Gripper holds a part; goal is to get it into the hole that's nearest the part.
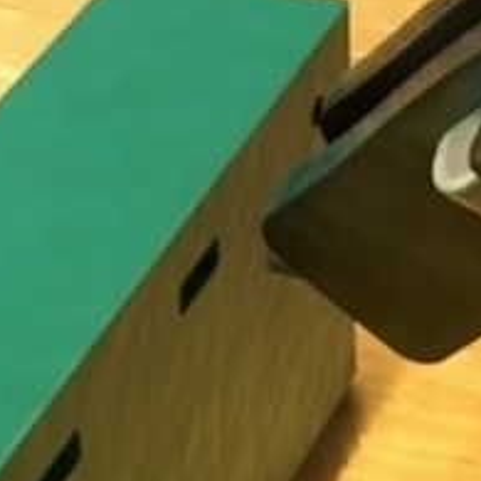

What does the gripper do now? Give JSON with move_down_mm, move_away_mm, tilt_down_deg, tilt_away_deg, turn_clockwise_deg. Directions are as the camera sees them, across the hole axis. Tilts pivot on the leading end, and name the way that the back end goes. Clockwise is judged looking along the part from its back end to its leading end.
{"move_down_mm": 4.7, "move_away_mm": -0.9, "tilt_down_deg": 1, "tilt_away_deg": 1, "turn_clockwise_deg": -5}
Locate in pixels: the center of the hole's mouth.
(199, 275)
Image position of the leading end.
(281, 243)
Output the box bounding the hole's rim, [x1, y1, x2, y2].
[178, 232, 220, 319]
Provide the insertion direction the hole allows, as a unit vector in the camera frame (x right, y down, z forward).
[-0.91, -0.21, 0.35]
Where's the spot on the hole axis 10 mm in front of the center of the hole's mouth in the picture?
(296, 297)
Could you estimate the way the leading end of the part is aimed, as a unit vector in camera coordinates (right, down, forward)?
[-0.91, -0.20, 0.37]
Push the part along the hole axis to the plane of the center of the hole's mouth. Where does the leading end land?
(213, 228)
